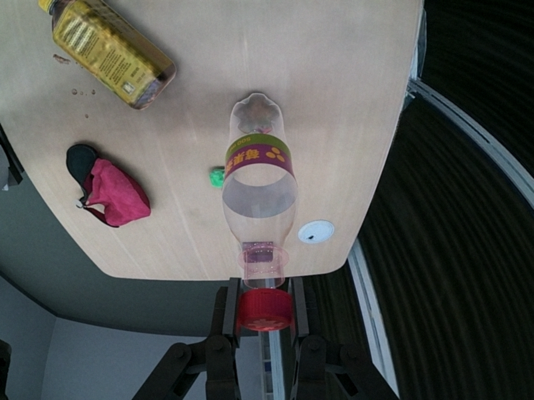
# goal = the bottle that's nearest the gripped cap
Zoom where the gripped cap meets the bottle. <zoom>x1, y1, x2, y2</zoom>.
<zoom>230, 240, 330, 340</zoom>
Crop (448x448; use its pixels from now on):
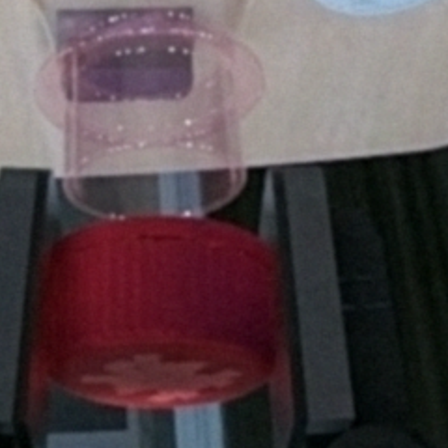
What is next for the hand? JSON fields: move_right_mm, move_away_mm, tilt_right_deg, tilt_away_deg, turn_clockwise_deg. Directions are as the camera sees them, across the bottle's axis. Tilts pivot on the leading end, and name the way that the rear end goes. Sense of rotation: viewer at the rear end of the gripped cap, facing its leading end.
{"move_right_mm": -0.1, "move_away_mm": -0.3, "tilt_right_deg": 3, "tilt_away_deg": 2, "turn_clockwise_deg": 0}
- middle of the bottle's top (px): (154, 186)
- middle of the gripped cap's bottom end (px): (160, 263)
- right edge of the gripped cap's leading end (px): (273, 260)
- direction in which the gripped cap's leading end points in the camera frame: [0.00, -0.68, 0.73]
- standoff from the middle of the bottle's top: 11.4 mm
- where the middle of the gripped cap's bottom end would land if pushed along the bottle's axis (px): (155, 187)
